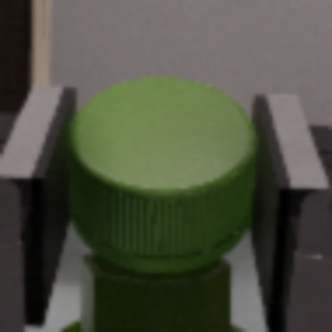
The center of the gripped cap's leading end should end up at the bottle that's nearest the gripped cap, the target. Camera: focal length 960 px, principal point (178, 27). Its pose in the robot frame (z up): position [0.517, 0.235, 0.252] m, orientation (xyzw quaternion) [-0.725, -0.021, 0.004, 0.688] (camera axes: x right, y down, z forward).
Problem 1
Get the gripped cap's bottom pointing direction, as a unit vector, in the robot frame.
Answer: [-0.03, 0.51, -0.86]
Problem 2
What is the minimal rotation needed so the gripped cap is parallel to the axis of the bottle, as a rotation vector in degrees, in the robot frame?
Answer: [-31, -2, 0]
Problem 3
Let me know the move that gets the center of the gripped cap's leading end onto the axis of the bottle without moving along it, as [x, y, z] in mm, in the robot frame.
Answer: [-0.6, 0.1, 0.0]
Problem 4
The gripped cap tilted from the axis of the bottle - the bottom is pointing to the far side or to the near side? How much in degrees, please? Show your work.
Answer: If it were straight, the gripped cap would be seen about 77° from end-on
It's seen about 46° from end-on
Its tail end leans 77 - 46 = 31° to the near side, so its bottom points to the far side
=> far side, 31°
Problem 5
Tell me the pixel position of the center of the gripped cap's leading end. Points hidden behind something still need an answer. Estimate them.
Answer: (160, 203)
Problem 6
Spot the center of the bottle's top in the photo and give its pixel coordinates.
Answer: (156, 260)
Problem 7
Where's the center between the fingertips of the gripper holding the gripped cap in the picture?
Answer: (162, 161)
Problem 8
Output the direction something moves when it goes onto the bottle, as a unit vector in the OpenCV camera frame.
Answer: [-0.02, 1.00, 0.05]
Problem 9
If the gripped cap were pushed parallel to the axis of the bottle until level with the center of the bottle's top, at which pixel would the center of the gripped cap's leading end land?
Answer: (159, 261)
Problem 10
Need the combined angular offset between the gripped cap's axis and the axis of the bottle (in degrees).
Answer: 31°
